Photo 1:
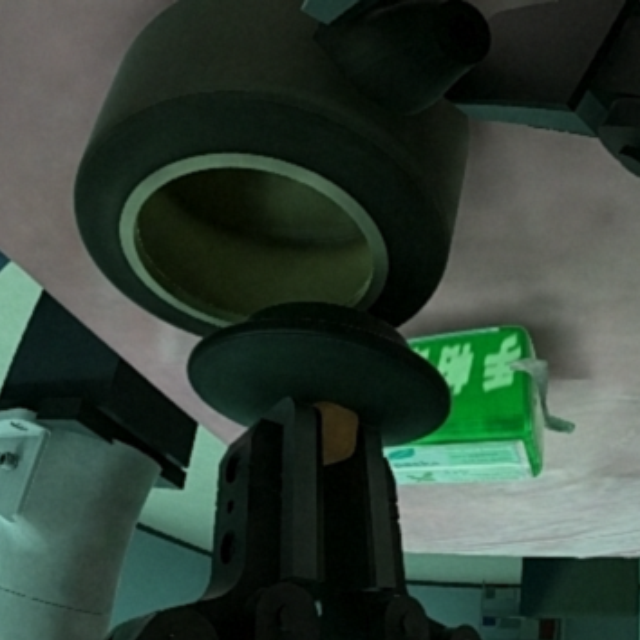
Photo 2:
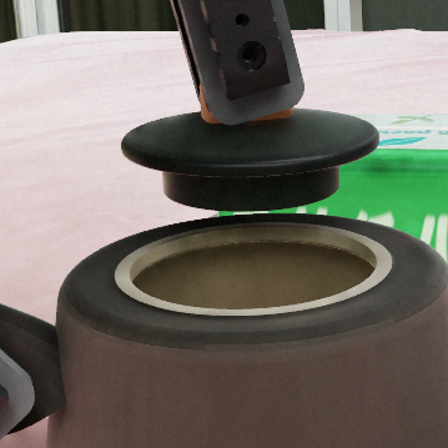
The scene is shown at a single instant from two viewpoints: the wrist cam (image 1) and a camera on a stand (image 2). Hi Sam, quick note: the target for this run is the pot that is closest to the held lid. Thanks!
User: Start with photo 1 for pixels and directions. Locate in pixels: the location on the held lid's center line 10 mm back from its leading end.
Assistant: [318, 390]
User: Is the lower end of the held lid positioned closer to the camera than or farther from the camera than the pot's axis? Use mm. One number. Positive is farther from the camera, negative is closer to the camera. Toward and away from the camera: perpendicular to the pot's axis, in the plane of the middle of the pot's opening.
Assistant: 16
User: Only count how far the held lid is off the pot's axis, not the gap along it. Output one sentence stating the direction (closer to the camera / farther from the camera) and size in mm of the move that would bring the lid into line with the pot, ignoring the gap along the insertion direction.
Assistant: Move it 16 mm closer to the camera.
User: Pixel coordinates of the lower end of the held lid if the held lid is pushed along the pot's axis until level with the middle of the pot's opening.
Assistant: [329, 318]
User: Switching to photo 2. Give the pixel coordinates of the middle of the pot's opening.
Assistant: [251, 263]
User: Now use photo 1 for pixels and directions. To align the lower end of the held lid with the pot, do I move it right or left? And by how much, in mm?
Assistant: left, 21 mm
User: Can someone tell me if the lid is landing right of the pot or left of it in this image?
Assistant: It's landing right of it.
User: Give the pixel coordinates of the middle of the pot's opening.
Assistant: [250, 261]
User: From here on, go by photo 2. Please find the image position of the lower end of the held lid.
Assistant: [250, 187]
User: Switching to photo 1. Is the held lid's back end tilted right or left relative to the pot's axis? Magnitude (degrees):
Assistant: left, 1°
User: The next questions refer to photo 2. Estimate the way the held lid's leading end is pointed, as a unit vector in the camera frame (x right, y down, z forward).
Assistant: [0.05, 0.97, 0.24]
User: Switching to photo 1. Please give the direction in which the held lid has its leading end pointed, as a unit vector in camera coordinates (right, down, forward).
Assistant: [0.16, -0.93, 0.34]
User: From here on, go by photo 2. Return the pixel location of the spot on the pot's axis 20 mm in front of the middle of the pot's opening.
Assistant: [246, 175]
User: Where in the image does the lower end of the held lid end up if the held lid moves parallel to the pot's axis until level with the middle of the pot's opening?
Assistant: [253, 227]
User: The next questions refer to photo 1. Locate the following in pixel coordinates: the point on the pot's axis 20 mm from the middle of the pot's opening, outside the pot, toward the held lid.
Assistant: [230, 336]
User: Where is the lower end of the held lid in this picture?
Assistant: [324, 352]
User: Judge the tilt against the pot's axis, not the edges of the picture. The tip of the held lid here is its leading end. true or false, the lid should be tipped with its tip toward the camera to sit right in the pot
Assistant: false
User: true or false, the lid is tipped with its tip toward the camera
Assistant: true
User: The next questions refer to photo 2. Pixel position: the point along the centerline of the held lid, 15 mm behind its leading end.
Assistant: [248, 125]
